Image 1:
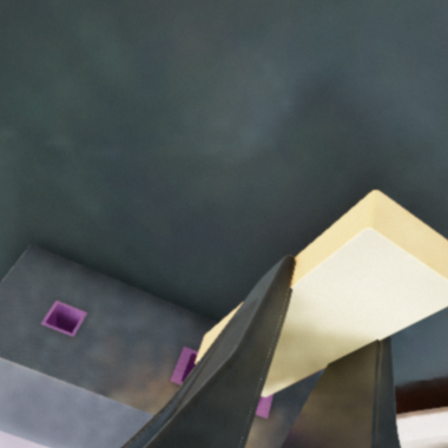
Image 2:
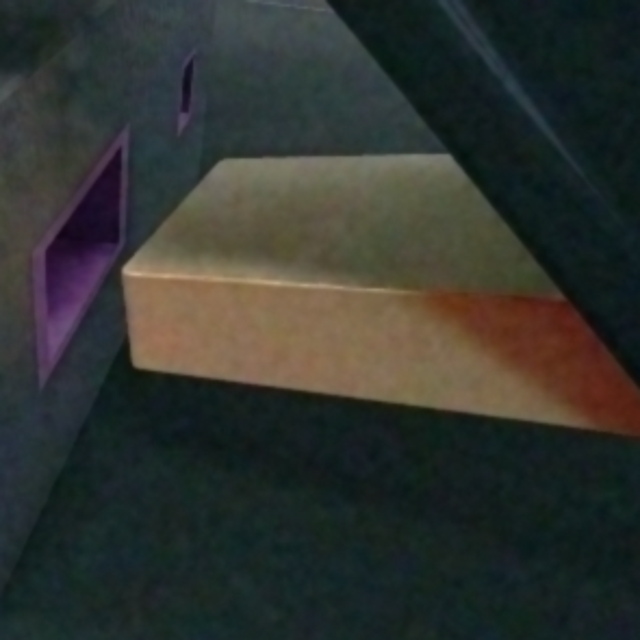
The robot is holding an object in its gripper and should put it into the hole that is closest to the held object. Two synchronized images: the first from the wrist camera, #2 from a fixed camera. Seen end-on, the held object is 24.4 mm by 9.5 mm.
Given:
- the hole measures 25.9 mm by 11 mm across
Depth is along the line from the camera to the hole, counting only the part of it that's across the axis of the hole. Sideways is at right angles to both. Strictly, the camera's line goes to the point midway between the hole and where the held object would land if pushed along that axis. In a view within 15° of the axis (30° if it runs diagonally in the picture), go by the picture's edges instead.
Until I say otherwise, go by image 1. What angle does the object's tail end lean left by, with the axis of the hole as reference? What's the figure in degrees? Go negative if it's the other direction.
-12
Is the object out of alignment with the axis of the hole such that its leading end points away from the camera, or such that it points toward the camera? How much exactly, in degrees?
away, 5°
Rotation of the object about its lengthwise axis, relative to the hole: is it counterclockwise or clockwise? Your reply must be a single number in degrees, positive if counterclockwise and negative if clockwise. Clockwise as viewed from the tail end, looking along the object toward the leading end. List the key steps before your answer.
Across its leading end, its midline runs from (198, 349) to (268, 384)
Matched to the hole, that would run from (199, 348) to (268, 385)
So it's rolled about 2° counterclockwise
Answer: 2
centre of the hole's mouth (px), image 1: (225, 382)
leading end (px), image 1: (234, 367)
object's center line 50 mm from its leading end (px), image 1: (337, 299)
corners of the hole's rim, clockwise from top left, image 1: (191, 352), (266, 383), (259, 412), (180, 381)
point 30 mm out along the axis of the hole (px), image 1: (259, 329)
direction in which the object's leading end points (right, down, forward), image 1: [-0.51, 0.34, 0.79]
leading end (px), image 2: (176, 258)
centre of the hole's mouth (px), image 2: (87, 247)
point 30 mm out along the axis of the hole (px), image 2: (415, 276)
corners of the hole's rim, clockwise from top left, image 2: (122, 143), (119, 243), (49, 363), (44, 251)
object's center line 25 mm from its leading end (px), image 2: (472, 273)
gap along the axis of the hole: 9.0 mm
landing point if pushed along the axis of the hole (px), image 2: (88, 250)
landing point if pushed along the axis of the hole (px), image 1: (225, 381)
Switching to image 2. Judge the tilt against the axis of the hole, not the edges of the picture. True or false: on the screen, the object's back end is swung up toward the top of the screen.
True
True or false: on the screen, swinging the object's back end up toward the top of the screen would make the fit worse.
True
